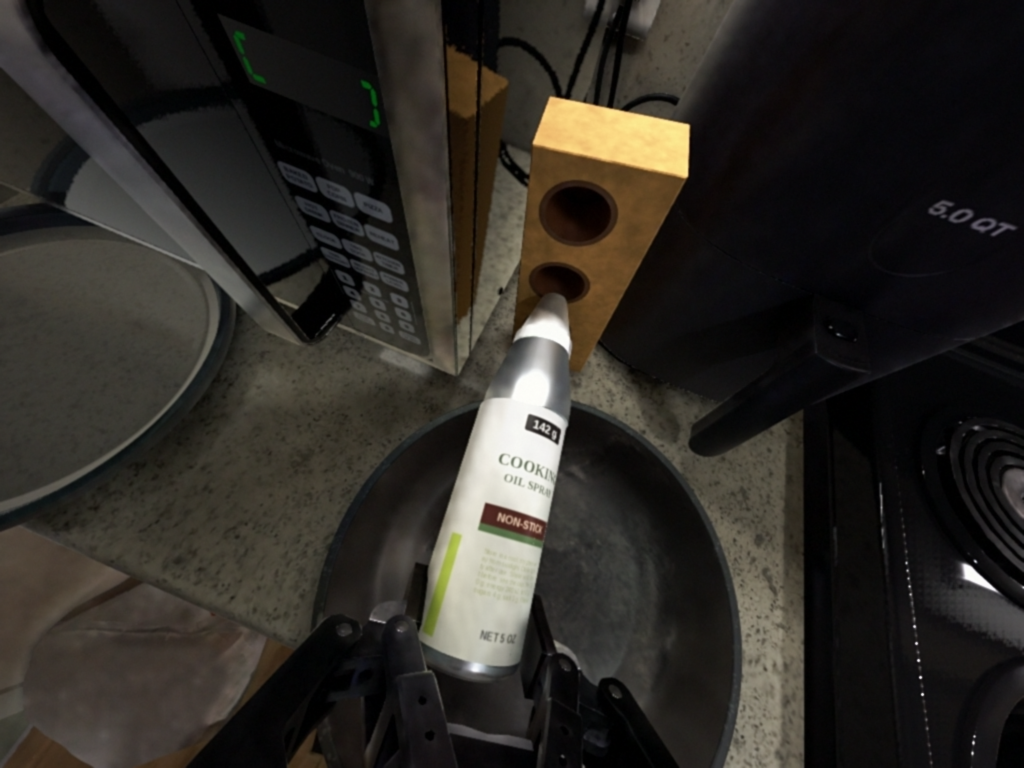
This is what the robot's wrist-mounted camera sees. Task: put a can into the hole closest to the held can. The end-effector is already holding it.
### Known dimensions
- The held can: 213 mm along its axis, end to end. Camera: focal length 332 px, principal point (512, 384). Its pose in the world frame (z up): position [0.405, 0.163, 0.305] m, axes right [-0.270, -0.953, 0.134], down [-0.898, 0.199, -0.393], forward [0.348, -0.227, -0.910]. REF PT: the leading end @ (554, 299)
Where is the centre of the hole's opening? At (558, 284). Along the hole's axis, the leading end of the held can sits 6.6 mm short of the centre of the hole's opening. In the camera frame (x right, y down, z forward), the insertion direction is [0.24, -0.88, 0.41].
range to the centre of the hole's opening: 24.8 cm
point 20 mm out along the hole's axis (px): (553, 306)
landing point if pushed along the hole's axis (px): (556, 292)

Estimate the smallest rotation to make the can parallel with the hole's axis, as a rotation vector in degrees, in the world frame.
[0, 0, 1]

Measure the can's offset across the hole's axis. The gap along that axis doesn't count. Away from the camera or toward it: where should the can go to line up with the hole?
Toward it

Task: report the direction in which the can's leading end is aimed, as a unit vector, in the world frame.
[0.86, -0.51, 0.00]
